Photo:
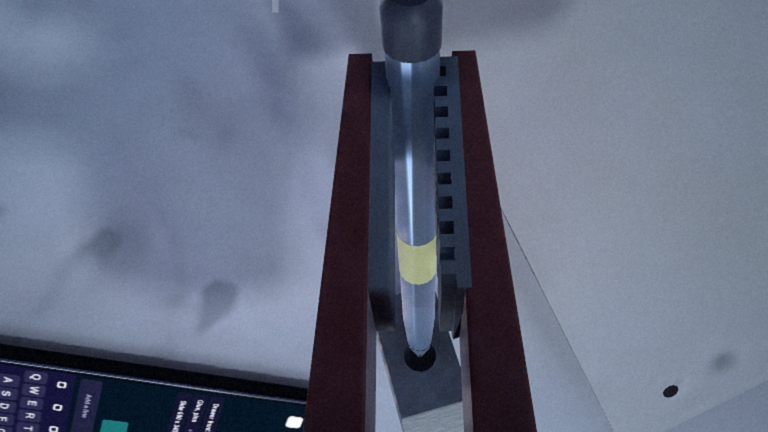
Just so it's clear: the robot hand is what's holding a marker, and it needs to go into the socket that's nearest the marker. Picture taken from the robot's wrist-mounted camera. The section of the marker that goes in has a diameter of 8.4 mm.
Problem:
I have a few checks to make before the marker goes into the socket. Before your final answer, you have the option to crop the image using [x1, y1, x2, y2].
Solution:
[370, 300, 470, 400]
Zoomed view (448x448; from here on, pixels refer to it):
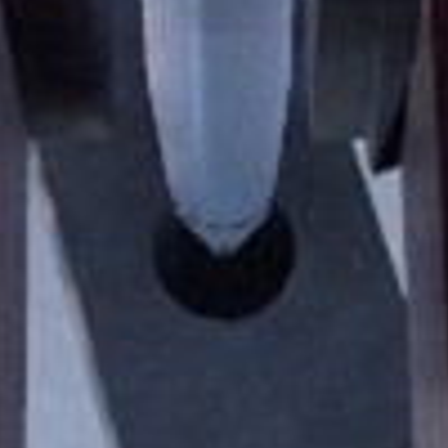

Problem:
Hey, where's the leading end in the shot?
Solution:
[223, 240]

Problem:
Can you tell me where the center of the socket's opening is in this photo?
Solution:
[223, 249]

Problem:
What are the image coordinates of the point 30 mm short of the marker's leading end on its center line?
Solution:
[218, 39]

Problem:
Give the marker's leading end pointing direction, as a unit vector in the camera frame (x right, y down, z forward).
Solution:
[0.05, 0.56, 0.82]

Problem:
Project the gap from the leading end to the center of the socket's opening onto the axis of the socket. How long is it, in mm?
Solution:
2.5 mm

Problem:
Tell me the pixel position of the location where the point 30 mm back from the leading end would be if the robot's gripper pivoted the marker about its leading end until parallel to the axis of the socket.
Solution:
[213, 86]

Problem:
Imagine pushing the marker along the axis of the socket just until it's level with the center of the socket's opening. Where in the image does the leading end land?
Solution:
[224, 251]

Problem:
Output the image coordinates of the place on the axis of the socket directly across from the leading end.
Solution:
[222, 238]

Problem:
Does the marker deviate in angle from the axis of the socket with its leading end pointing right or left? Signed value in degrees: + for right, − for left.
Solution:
-1

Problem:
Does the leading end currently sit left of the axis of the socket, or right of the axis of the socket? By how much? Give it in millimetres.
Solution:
right, 0.1 mm

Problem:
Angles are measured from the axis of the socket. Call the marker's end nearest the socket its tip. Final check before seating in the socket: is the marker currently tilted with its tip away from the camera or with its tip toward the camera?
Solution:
It is tilted with its tip 6° toward the camera.

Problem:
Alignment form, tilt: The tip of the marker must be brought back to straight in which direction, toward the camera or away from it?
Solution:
The tip must be brought back 6° away from the camera.

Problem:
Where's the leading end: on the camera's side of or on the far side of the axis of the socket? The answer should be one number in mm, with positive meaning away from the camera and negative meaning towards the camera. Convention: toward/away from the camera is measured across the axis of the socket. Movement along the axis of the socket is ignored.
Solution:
-0.1

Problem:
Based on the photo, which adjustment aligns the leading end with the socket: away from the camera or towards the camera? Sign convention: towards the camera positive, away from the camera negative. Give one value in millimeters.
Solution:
-0.1

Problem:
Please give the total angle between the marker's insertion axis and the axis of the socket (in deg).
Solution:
6°
